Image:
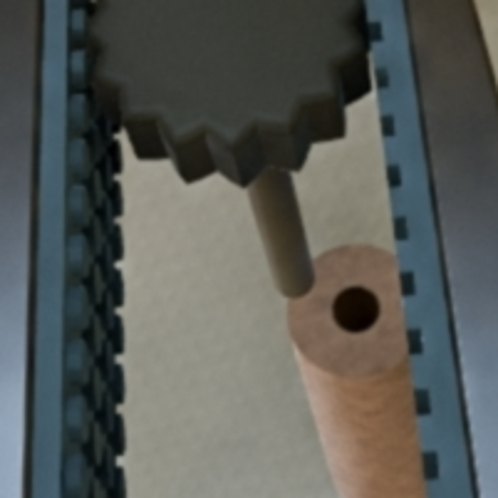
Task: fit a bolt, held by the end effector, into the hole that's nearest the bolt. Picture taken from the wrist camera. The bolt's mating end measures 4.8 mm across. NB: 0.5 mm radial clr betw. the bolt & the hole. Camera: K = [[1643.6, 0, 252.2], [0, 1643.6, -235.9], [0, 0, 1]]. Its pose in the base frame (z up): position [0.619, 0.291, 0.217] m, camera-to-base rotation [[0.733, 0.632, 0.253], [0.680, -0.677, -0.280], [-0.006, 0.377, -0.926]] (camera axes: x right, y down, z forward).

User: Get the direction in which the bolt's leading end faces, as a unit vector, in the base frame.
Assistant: [0.67, -0.56, -0.49]
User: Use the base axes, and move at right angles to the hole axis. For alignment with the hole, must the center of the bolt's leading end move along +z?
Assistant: no
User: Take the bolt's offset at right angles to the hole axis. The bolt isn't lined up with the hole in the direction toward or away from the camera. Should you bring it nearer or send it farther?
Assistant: Farther
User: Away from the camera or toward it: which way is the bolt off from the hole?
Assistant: toward
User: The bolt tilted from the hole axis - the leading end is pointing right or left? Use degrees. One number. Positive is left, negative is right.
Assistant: 0
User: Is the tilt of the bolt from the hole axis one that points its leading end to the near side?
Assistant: no
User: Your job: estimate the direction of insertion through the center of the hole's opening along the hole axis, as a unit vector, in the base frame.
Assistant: [0.70, -0.56, -0.45]
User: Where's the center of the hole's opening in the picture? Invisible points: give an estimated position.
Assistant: [355, 309]
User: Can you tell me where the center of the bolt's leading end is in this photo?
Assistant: [294, 279]
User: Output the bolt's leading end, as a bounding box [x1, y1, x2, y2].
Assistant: [273, 258, 315, 300]
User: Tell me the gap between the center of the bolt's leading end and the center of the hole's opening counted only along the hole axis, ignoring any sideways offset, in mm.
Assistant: 24.4
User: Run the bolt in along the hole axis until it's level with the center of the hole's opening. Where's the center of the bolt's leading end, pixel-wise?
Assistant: [317, 361]
